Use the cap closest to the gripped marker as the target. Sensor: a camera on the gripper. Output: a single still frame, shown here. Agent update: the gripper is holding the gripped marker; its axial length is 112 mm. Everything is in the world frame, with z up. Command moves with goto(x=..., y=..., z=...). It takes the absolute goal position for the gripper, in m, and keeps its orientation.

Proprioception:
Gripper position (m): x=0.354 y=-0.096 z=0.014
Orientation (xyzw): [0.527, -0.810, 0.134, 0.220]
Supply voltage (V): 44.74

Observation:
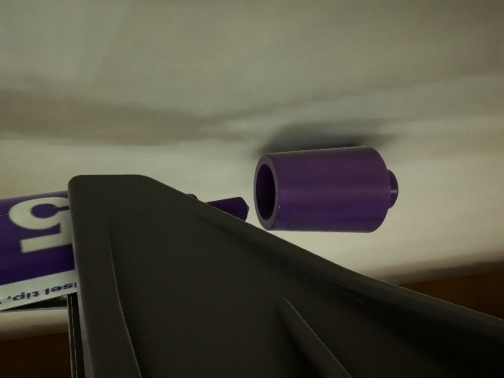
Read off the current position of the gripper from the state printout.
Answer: x=0.354 y=-0.096 z=0.014
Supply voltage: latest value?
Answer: 44.74 V
